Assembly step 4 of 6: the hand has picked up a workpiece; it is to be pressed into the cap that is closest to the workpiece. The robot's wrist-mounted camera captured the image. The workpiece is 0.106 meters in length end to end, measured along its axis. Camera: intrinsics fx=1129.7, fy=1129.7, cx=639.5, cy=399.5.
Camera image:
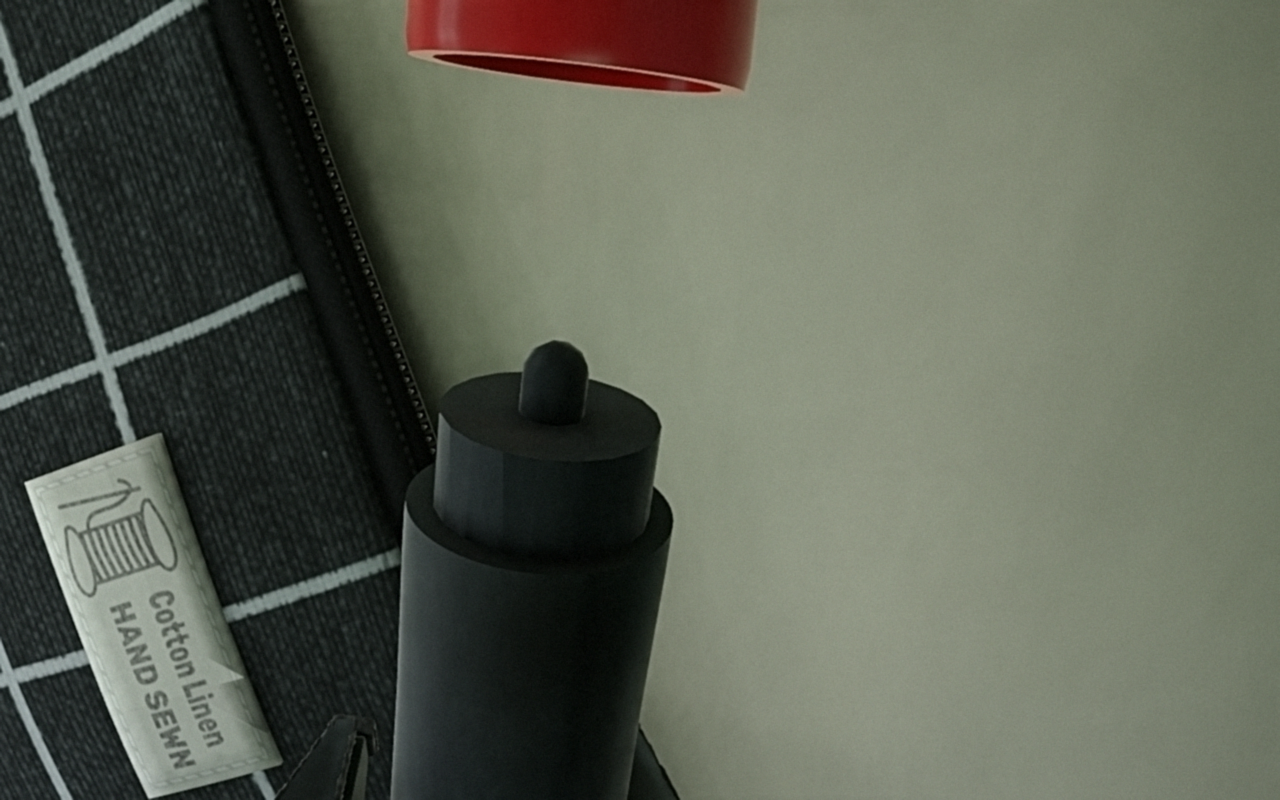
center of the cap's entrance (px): (578, 74)
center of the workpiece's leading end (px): (559, 342)
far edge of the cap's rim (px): (577, 82)
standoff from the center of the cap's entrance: 17 mm
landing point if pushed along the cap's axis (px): (584, 81)
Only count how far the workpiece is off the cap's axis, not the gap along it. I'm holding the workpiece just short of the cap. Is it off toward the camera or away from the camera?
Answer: It's off away from the camera.
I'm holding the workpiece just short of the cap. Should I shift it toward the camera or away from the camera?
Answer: I should shift it toward the camera.
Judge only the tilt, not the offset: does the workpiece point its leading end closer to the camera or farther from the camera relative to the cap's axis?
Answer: closer
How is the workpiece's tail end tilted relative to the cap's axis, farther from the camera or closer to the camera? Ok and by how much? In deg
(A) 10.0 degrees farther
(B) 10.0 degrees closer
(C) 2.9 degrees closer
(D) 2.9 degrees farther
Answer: A
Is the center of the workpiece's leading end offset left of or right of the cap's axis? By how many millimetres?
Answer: 0 mm
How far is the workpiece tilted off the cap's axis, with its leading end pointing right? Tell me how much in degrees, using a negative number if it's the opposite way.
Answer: 0.7
